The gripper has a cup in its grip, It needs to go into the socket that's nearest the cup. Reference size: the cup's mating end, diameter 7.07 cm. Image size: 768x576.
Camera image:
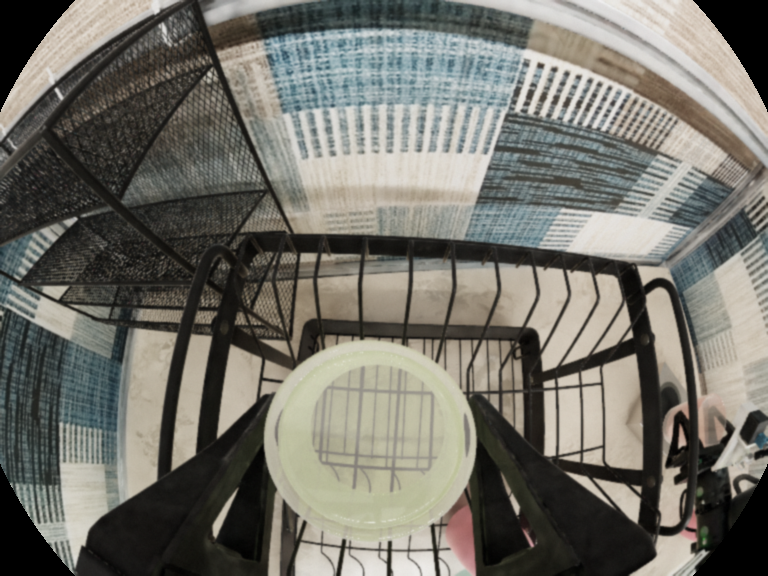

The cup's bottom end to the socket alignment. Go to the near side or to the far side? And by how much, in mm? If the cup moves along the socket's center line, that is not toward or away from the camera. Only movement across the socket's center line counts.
Can't tell exactly from this view: somewhere between 4.0 mm to the near side and 10.0 mm to the far side. A closer look or another angle would help.
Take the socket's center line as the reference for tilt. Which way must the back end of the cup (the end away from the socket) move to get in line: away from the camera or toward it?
Away from the camera
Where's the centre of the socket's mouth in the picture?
(668, 407)
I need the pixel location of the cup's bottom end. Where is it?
(674, 425)
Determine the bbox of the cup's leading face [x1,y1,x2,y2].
[662, 406, 685, 443]
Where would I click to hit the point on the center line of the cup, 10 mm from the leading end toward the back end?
(678, 424)
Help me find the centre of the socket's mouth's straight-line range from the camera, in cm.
58.6 cm
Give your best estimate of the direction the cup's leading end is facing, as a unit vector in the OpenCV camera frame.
[0.21, 0.39, 0.90]
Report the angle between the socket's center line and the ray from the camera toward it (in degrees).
54
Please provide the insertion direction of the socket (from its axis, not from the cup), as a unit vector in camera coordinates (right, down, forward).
[0.00, 0.42, 0.91]
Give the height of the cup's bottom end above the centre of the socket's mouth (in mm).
16.1
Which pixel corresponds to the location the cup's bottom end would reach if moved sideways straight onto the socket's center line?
(675, 406)
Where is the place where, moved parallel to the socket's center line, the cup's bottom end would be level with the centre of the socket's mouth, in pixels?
(667, 425)
